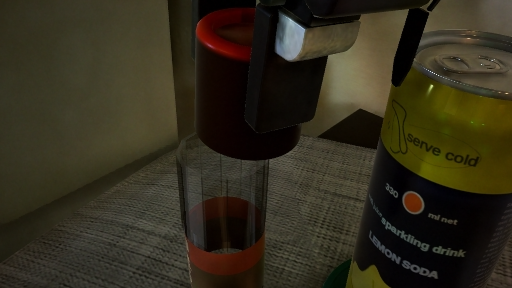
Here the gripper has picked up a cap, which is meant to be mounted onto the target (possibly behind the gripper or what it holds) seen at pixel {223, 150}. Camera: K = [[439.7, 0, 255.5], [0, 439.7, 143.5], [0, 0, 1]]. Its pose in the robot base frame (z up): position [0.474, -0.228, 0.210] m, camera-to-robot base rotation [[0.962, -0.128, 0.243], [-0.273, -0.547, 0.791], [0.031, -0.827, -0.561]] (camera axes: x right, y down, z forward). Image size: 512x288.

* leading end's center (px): (248, 127)
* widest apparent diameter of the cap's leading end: 106 px
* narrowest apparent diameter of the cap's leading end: 61 px
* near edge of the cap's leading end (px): (248, 161)
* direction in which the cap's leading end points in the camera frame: [-0.11, 0.79, 0.60]
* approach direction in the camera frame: [-0.03, 0.83, 0.56]
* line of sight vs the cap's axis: 55°
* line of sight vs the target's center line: 55°
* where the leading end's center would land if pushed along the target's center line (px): (247, 136)

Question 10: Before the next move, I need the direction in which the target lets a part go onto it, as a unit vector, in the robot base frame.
[0.00, 0.00, -1.00]

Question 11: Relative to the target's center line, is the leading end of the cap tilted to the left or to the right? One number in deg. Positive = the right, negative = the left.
-4

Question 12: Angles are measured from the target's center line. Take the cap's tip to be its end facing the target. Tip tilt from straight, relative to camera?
3° away from the camera.

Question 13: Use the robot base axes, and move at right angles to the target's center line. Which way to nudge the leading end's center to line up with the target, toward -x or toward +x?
-x

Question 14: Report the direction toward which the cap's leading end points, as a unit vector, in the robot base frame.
[-0.06, 0.08, -1.00]

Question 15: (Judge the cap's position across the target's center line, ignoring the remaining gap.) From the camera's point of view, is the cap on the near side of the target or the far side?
The far side.

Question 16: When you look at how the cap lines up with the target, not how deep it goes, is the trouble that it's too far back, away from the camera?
Yes
